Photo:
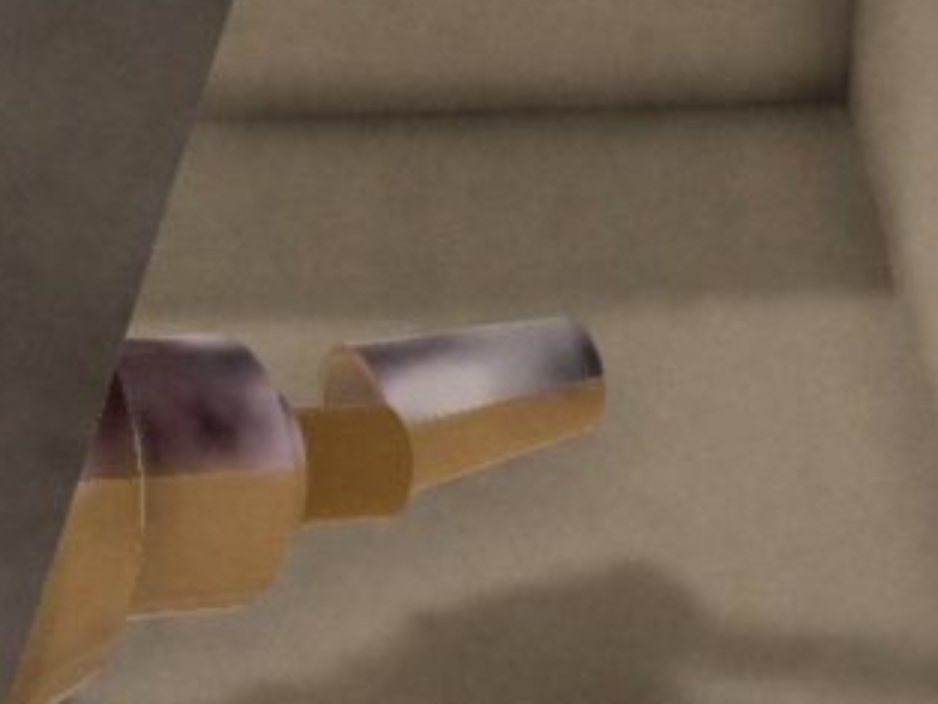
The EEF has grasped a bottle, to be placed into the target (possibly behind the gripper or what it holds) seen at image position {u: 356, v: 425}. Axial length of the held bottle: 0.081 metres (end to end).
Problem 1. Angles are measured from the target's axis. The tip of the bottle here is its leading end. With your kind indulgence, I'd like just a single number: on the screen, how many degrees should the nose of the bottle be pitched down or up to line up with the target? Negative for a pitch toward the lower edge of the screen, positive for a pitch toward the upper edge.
+8°
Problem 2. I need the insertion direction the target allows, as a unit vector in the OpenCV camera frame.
[0.88, -0.20, 0.43]
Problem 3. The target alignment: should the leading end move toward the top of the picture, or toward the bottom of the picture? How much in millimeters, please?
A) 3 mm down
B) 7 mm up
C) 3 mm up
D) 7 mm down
C
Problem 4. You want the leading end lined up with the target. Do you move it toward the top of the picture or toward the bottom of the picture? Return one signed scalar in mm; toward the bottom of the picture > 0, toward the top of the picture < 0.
-3
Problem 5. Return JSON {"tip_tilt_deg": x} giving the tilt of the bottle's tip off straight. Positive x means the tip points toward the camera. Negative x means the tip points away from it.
{"tip_tilt_deg": -6}
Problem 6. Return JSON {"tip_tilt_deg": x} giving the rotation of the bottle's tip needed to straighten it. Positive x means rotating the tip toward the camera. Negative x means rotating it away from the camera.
{"tip_tilt_deg": 6}
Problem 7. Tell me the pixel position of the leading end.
(383, 460)
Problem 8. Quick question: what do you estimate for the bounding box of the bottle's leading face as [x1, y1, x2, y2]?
[353, 403, 413, 518]
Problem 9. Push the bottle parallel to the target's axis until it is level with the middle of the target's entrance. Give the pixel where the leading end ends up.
(394, 458)
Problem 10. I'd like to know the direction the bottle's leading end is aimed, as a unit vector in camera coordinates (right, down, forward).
[0.86, -0.05, 0.51]
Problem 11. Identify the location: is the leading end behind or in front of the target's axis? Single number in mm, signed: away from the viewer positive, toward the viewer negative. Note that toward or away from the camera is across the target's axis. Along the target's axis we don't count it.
-4
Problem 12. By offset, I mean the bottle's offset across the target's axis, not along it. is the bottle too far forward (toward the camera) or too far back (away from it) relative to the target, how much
too far forward, 4 mm
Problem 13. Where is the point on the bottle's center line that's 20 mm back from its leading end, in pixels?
(108, 481)
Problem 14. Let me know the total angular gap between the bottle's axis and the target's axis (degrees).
10°
